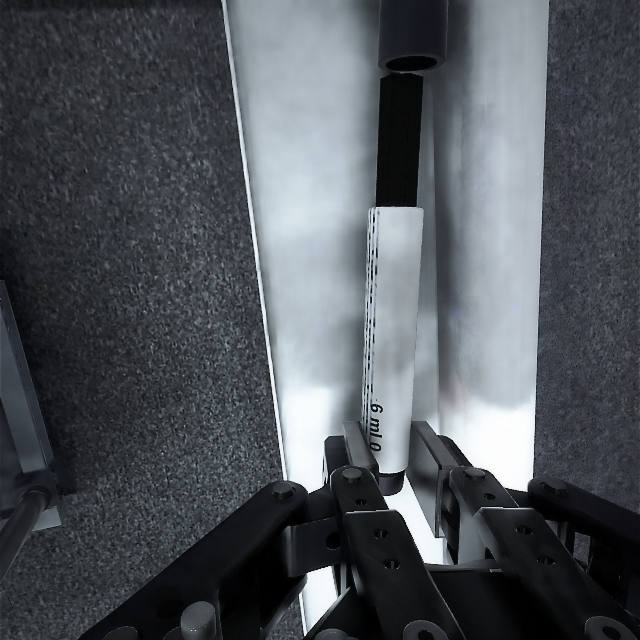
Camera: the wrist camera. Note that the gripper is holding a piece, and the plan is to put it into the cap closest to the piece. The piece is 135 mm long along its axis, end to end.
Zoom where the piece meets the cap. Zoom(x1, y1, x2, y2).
zoom(260, 0, 500, 240)
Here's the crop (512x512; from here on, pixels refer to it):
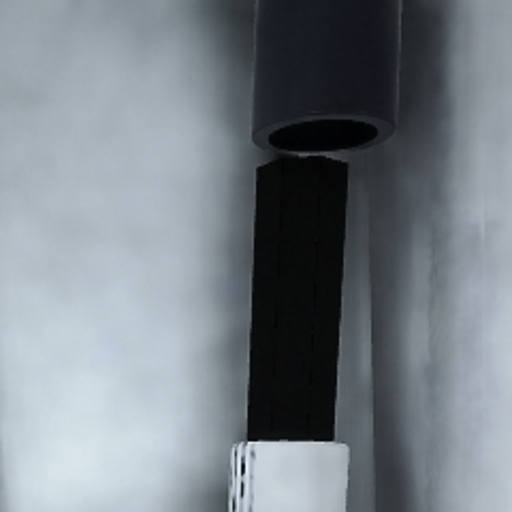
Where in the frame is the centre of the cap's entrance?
(322, 133)
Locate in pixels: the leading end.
(302, 172)
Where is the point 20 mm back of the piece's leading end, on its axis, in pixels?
(295, 317)
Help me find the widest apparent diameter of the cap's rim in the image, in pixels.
111 px
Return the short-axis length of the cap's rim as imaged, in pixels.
32 px
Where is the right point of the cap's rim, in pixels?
(379, 130)
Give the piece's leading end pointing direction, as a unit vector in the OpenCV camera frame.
[0.02, -0.98, -0.18]
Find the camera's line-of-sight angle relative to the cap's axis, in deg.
75°
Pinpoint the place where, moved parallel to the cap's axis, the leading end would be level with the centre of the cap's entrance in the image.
(303, 140)
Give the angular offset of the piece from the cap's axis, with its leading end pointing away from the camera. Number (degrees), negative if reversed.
4
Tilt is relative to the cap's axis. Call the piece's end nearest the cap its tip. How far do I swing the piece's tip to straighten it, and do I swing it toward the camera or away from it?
4°, toward the camera
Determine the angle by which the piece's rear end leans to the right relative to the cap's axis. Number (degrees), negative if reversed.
-1
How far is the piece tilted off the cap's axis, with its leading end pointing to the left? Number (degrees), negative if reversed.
-1
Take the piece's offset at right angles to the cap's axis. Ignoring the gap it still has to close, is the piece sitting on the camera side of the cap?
No
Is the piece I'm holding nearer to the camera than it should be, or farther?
It's farther than it should be.
